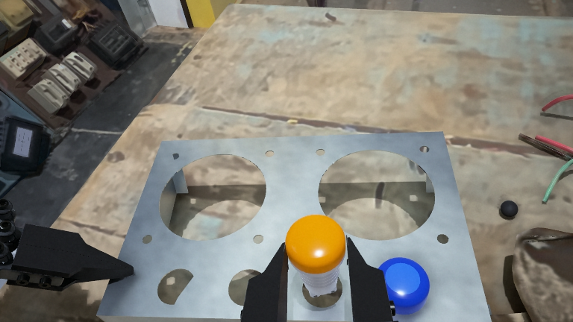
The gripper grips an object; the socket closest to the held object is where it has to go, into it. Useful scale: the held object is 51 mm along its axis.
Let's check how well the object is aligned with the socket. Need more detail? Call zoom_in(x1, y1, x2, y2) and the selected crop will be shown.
zoom_in(270, 210, 370, 310)
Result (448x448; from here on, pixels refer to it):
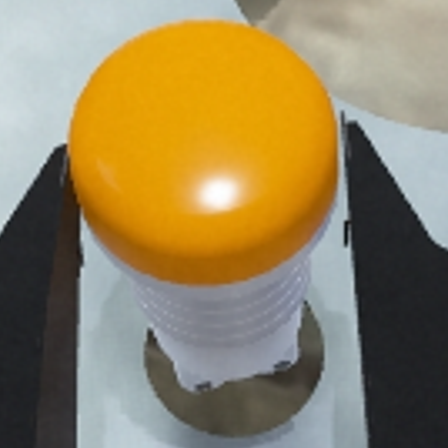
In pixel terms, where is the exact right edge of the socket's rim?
(324,340)
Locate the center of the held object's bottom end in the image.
(230,341)
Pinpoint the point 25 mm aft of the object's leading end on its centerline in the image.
(215,238)
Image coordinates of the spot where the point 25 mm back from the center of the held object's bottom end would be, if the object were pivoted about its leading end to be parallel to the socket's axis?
(217,236)
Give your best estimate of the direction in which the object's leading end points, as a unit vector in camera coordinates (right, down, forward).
[0.12, 0.66, 0.74]
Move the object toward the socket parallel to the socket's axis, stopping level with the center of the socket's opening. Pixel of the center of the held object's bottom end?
(231,351)
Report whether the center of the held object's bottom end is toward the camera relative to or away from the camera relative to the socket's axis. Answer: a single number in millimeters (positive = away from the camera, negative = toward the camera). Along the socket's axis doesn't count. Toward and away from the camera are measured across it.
0
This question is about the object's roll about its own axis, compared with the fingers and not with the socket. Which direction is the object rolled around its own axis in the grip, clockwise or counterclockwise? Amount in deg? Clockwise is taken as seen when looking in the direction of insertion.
13° counterclockwise
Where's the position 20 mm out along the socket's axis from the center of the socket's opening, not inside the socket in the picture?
(223,268)
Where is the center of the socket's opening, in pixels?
(233,349)
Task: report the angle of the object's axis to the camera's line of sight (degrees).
26
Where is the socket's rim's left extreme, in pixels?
(143,359)
